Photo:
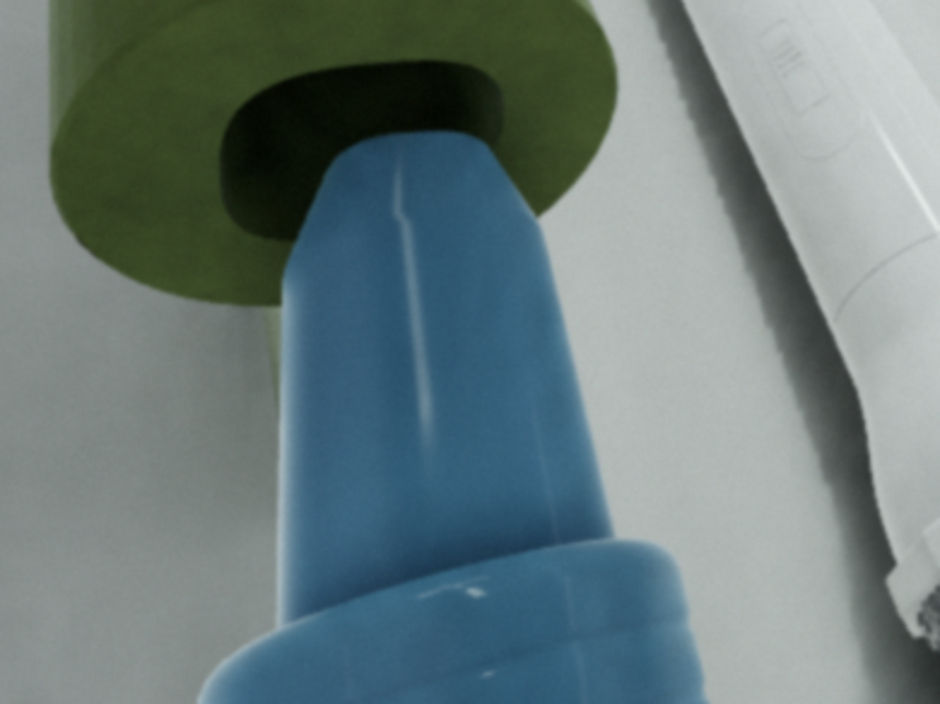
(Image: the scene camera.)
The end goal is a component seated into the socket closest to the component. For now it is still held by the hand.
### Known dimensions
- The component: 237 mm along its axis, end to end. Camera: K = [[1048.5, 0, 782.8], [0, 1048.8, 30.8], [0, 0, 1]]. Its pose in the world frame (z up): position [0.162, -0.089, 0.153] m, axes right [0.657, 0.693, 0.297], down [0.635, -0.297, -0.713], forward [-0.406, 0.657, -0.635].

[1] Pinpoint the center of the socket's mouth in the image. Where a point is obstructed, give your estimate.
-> [369, 155]
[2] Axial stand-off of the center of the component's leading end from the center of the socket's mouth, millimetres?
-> 3.3 mm
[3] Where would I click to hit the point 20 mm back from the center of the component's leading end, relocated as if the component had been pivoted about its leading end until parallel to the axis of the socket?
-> [459, 376]
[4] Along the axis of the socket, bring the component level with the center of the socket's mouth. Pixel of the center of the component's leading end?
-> [399, 149]
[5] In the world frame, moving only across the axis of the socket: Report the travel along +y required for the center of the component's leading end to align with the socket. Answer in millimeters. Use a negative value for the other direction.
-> -2.5
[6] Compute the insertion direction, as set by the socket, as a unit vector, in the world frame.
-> [-0.95, 0.30, 0.00]
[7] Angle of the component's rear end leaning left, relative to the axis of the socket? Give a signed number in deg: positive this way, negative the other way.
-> 7
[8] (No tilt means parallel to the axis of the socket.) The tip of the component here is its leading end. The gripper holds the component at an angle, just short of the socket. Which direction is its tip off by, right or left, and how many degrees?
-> Right, 7 degrees
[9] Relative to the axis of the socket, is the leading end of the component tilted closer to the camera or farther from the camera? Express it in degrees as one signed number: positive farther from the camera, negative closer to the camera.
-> -8
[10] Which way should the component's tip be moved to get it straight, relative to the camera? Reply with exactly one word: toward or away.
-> away
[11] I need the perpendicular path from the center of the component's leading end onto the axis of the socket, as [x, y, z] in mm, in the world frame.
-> [-0.8, -2.5, -0.2]
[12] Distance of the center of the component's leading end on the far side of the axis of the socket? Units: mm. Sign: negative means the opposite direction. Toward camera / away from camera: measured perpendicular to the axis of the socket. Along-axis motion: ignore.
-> 0.3
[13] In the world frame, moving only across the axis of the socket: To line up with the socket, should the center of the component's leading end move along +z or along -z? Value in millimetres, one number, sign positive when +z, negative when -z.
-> -0.2
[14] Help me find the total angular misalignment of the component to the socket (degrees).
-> 11
